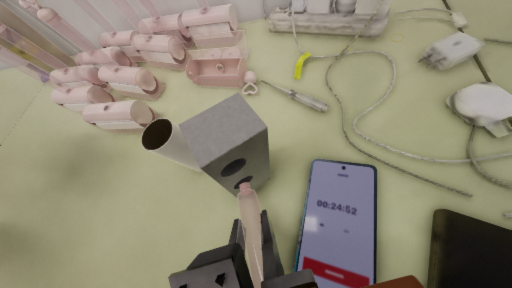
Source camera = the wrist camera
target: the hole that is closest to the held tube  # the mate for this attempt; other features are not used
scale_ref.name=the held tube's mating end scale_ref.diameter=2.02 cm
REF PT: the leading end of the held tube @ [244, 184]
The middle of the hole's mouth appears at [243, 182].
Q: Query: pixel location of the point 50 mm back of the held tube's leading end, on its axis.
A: [255, 236]
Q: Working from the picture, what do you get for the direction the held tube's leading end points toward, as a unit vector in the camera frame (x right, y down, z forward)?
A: [-0.24, -0.80, 0.54]
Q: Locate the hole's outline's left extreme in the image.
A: [234, 188]
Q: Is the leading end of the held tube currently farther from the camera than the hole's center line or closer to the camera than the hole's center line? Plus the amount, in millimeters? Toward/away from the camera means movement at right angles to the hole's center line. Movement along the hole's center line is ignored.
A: Unclear from this view: somewhere between 14.0 mm closer and 2.0 mm farther. I'd look again from closer, or from another side.
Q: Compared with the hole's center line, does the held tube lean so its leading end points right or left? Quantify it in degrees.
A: right, 18°
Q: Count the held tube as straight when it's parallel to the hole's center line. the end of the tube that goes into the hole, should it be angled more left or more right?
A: left
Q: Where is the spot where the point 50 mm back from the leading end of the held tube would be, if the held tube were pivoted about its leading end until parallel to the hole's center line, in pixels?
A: [271, 229]
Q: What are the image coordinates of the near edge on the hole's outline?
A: [241, 179]
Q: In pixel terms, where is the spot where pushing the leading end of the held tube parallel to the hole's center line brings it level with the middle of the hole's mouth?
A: [243, 182]
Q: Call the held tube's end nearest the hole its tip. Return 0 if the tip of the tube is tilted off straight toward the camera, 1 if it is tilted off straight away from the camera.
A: 1
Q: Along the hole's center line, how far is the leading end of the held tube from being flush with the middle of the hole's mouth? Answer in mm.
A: 2.7 mm
